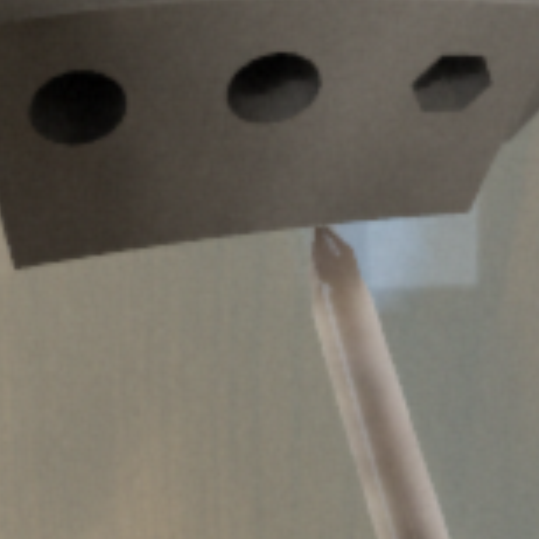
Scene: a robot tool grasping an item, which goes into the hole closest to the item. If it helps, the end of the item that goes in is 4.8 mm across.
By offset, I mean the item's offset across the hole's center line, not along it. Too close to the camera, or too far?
Too far.
